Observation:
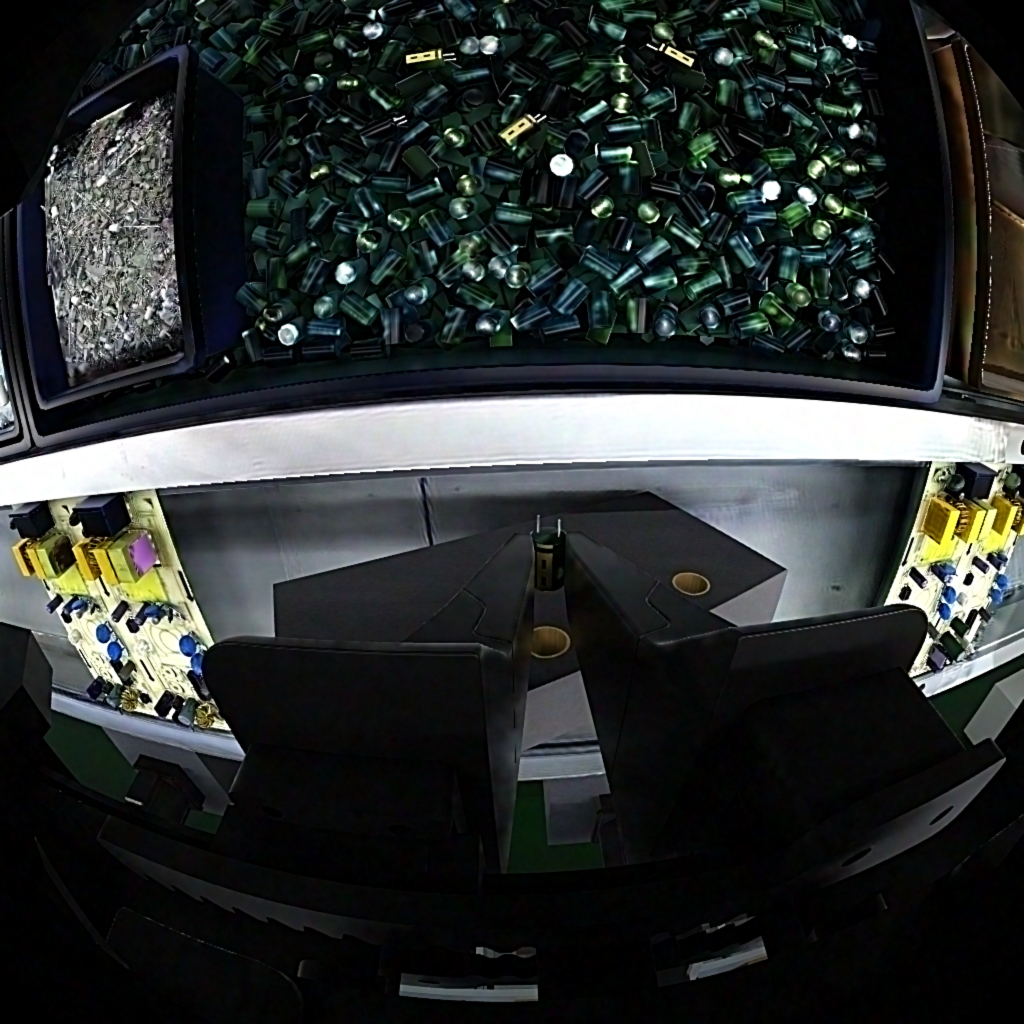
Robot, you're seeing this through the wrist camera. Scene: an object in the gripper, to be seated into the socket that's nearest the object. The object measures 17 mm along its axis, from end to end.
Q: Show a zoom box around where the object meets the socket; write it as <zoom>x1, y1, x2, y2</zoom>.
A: <zoom>400, 470, 670, 740</zoom>
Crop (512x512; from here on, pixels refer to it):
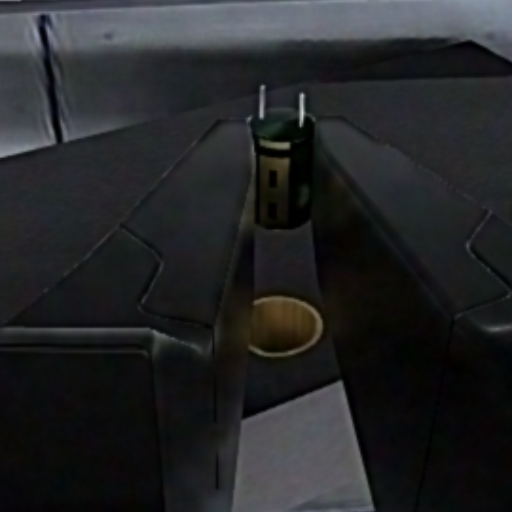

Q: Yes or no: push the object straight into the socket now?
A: No. Move the object 4.5 mm to the far side. Then push it straight in.

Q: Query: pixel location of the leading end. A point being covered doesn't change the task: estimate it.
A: (279, 214)

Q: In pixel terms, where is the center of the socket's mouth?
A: (277, 325)

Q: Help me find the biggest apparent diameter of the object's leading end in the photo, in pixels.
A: 66

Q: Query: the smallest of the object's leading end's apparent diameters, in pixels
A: 37

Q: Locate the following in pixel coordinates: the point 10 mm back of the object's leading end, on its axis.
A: (281, 145)

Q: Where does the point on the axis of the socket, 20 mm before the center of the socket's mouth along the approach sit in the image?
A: (280, 212)

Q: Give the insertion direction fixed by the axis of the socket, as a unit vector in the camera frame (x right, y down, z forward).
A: [0.03, 0.90, 0.44]

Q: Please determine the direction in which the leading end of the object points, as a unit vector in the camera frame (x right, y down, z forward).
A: [0.02, 0.90, 0.43]

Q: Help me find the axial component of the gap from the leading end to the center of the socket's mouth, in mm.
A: 22.7

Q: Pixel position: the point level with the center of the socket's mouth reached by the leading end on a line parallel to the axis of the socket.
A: (277, 346)
